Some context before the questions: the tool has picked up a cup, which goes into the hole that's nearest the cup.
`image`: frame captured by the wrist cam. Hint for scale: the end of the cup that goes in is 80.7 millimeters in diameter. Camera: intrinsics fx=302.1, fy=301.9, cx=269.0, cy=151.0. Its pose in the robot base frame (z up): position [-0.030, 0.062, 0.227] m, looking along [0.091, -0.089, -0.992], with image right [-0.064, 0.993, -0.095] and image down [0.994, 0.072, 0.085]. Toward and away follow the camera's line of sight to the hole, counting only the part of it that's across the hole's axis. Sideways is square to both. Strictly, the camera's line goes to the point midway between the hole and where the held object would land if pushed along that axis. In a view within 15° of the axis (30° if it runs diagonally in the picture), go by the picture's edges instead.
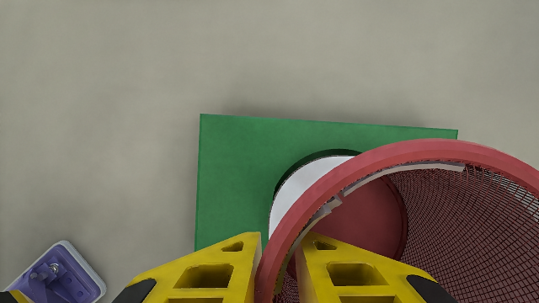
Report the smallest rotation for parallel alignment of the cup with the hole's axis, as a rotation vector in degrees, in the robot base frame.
[6, 5, 0]

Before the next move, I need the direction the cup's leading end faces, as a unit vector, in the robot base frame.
[0.08, -0.11, -0.99]

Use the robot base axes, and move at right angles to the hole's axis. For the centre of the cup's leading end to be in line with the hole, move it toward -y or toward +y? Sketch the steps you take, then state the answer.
Move to the right ≈ 1.4 mm, along [-0.45, 0.89, 0.00]
Move further from the camera ≈ 0.4 mm, along [0.89, 0.45, 0.00]
y: 1.4 × 0.89 + 0.4 × 0.45 = 1.4 mm
=> +y

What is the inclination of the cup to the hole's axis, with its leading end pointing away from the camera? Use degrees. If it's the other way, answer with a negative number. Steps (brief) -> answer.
Leading end at (338, 225)
30 mm back along its center line: (354, 241)
If it were straight, that would be at (346, 246)
The difference has a component of 1.5 px nearer to the camera
At about 2.1 px/mm, that's 1.5 / 2.1 = 0.7 mm
Its rear end leans asin(0.7 / 30) = 1° that way, so its leading end points further from the camera
=> +1

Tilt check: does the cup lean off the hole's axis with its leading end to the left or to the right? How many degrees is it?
left, 8°
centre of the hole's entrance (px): (337, 217)
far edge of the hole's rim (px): (363, 280)
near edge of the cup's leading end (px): (311, 160)
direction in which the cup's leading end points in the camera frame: [-0.02, -0.01, 1.00]
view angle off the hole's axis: 18°
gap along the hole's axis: 13.5 mm
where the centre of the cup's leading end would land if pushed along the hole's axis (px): (335, 218)
